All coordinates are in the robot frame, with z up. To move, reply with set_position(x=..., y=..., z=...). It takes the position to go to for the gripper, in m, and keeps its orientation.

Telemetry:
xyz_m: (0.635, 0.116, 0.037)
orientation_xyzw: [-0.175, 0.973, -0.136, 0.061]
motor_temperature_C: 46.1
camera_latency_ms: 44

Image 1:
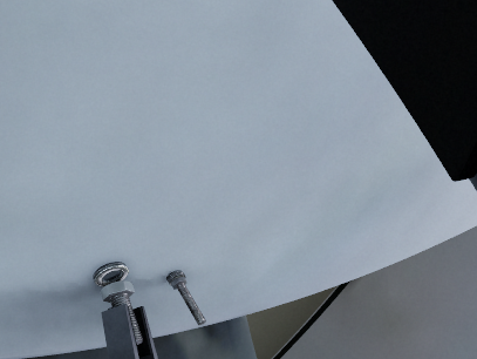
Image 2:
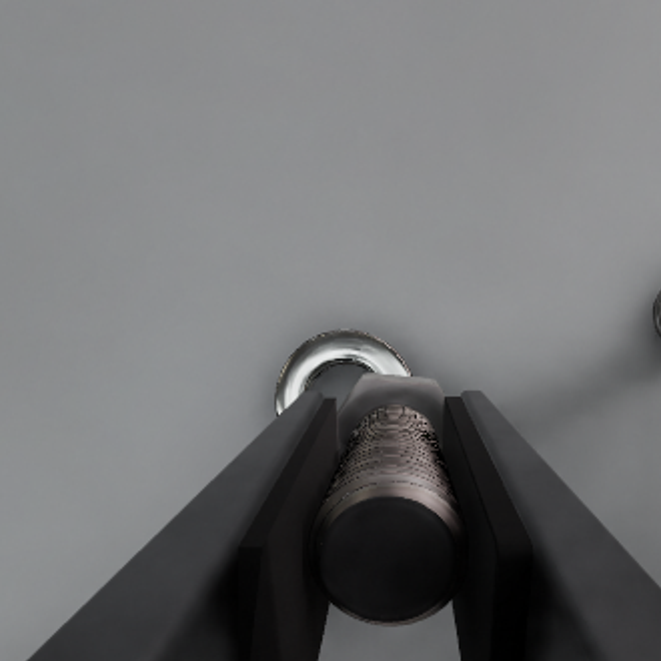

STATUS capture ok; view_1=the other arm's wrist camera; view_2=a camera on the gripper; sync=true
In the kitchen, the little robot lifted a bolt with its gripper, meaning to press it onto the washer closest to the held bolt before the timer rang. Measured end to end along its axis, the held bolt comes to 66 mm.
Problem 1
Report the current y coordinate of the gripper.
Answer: 0.116 m

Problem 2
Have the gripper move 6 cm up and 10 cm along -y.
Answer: set_position(x=0.635, y=0.016, z=0.097)
